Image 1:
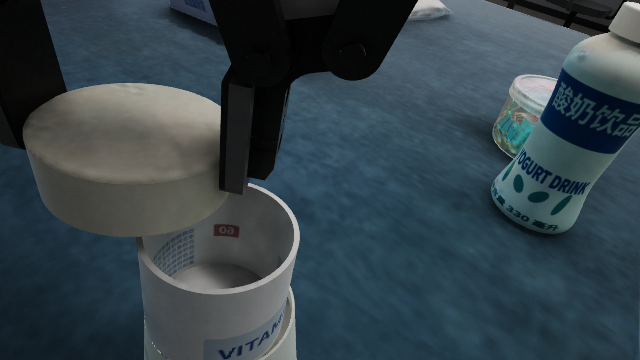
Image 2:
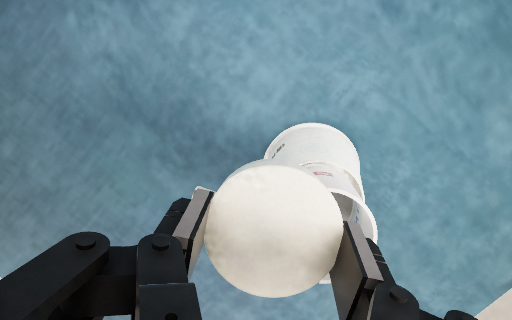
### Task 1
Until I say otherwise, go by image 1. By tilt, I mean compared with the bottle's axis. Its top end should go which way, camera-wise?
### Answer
Toward the camera.

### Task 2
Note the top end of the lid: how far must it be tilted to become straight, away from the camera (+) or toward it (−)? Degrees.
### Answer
-3°

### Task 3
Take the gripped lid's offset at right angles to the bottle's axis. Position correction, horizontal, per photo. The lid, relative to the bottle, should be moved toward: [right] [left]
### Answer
Right

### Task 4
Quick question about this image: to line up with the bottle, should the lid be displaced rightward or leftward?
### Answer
It should be displaced rightward.

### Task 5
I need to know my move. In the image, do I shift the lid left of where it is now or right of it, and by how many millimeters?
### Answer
Right of it, 22 mm

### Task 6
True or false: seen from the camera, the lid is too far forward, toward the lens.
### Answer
False

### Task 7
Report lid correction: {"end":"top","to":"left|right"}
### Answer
{"end":"top","to":"left"}

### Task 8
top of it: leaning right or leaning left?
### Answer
right
